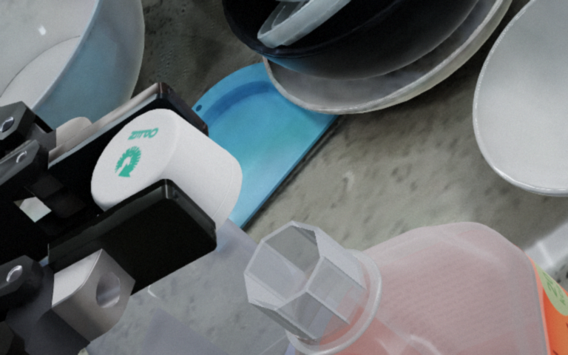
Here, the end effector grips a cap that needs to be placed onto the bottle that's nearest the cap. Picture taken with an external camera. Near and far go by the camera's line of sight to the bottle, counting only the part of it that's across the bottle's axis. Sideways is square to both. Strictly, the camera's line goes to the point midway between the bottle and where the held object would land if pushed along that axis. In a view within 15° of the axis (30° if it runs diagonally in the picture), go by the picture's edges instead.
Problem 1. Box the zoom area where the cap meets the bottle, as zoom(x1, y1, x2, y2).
zoom(100, 35, 420, 355)
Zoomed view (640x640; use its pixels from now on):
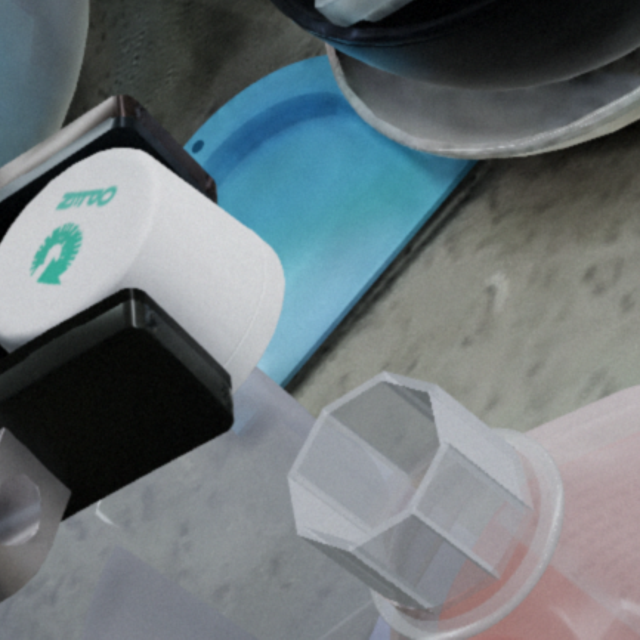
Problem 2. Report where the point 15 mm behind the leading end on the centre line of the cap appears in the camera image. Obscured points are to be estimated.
[109, 278]
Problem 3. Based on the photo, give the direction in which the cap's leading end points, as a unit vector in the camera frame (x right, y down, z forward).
[0.62, 0.56, 0.55]
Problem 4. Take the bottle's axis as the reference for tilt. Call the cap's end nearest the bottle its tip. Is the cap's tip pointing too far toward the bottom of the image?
Yes
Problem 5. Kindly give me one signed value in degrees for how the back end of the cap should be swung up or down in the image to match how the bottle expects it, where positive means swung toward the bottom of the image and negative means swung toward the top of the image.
+2°
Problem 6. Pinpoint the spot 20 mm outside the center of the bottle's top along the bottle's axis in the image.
[274, 389]
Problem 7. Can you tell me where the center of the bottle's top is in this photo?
[366, 460]
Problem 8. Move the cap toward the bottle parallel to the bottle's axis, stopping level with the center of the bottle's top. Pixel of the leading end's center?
[339, 458]
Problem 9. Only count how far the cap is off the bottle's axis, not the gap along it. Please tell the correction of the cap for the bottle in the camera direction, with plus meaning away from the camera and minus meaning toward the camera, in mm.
-4.5 mm
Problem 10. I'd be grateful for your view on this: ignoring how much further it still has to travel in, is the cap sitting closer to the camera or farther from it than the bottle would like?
farther
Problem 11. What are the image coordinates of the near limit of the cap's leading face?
[243, 386]
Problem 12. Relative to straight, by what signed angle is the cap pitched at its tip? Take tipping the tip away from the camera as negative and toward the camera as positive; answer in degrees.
+6°
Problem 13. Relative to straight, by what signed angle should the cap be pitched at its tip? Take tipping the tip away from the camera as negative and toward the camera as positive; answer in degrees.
-6°
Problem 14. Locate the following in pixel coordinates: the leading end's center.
[187, 343]
